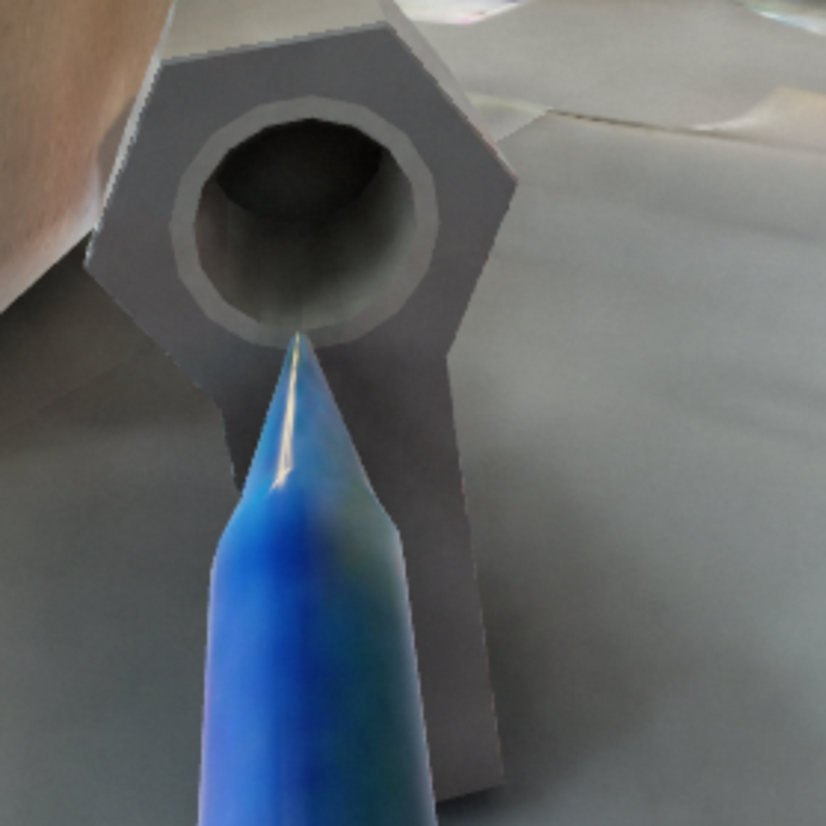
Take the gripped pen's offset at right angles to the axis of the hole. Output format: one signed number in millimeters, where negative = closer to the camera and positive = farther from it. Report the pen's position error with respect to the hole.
7.0
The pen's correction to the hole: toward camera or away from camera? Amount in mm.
Toward camera, 7.0 mm.
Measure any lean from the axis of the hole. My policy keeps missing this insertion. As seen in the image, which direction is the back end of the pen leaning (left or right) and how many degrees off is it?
Left, 2 degrees
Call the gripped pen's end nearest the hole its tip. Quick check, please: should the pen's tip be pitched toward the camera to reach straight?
No
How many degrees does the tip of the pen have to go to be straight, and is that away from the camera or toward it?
11°, away from the camera
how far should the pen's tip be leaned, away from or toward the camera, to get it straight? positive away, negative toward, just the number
+11°
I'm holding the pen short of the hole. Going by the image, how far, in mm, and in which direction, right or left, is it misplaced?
1.2 mm, left
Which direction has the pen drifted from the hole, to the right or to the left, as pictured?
It has drifted to the left.
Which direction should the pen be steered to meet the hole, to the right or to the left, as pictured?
It should be steered to the right.
